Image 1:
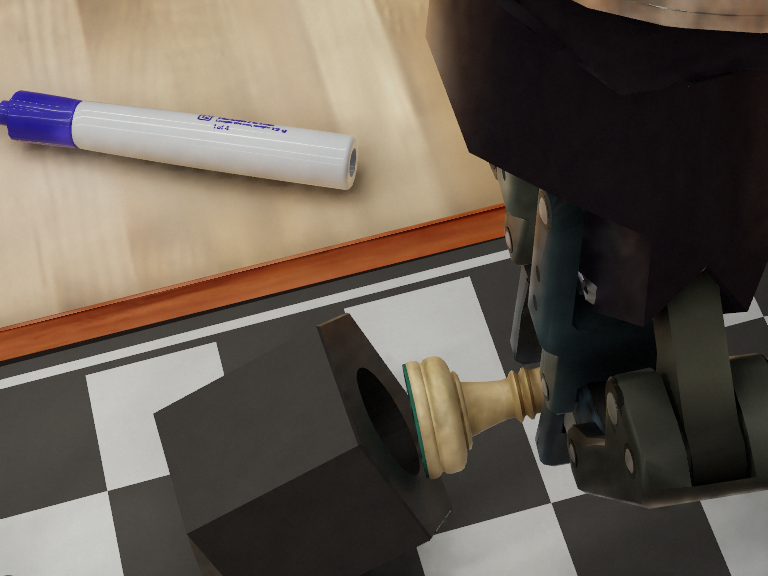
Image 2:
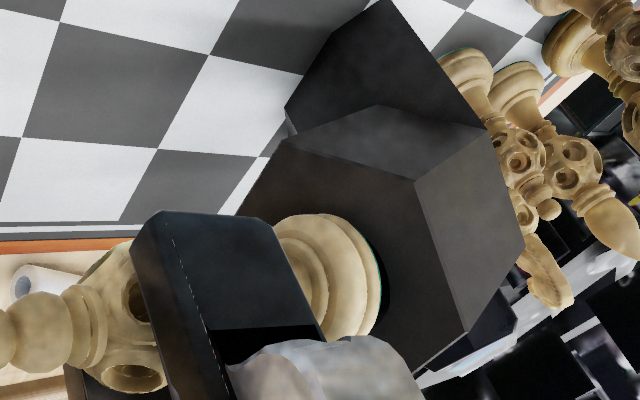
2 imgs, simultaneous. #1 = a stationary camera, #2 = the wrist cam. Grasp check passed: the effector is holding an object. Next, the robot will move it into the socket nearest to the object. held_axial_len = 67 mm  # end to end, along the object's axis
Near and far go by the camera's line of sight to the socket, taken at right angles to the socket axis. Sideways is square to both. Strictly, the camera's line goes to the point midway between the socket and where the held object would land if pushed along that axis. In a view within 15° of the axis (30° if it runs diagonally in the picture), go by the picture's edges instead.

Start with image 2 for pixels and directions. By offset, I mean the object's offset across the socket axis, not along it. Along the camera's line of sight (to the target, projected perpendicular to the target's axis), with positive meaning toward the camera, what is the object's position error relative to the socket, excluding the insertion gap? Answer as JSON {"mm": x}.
{"mm": 4}

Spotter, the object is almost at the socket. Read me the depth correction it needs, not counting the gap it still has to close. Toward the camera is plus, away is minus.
-4 mm

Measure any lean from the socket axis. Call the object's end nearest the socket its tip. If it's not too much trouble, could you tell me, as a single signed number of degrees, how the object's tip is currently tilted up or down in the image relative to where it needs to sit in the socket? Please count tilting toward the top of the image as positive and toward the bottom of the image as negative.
-19°

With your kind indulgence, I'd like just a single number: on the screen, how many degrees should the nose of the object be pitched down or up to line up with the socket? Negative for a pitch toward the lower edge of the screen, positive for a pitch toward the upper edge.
+19°
